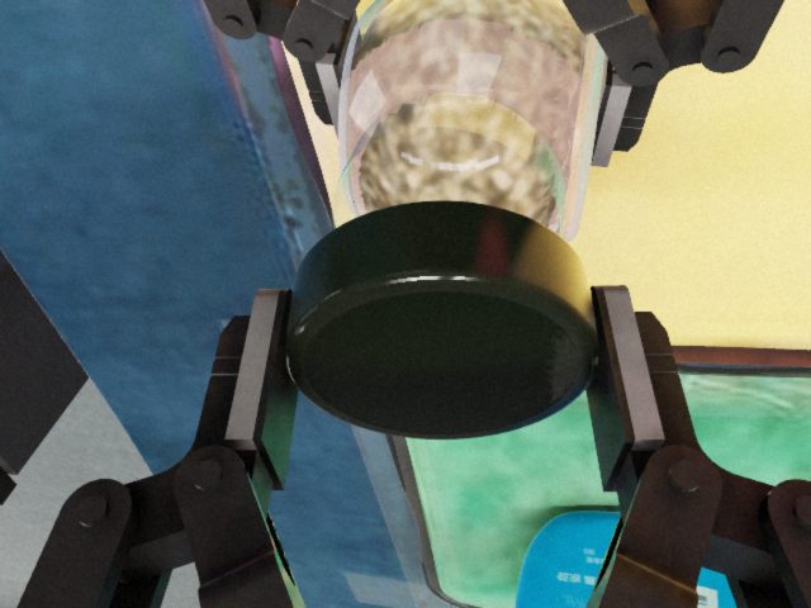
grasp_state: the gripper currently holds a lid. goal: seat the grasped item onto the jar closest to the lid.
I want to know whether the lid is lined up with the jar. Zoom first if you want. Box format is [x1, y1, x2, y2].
[200, 150, 650, 600]
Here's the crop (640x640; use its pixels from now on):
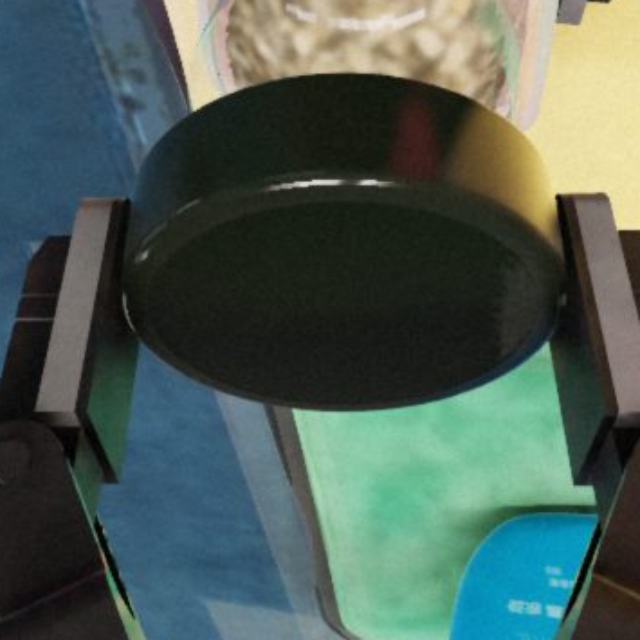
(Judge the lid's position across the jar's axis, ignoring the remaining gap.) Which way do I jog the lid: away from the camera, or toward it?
away
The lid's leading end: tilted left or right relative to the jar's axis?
Left
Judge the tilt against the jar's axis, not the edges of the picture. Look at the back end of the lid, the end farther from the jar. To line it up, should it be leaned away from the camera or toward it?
Toward it
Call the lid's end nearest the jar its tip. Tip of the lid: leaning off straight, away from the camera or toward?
Toward
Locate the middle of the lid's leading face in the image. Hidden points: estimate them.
(341, 218)
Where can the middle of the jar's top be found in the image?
(355, 83)
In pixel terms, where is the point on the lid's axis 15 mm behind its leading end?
(341, 300)
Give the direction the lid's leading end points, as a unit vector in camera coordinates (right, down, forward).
[0.03, -0.80, 0.60]
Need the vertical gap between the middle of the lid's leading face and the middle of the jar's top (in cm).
4.06 cm
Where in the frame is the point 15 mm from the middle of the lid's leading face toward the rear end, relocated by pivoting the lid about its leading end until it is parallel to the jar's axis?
(323, 286)
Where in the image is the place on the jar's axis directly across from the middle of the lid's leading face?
(314, 226)
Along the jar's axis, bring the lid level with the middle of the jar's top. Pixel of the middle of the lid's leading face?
(378, 75)
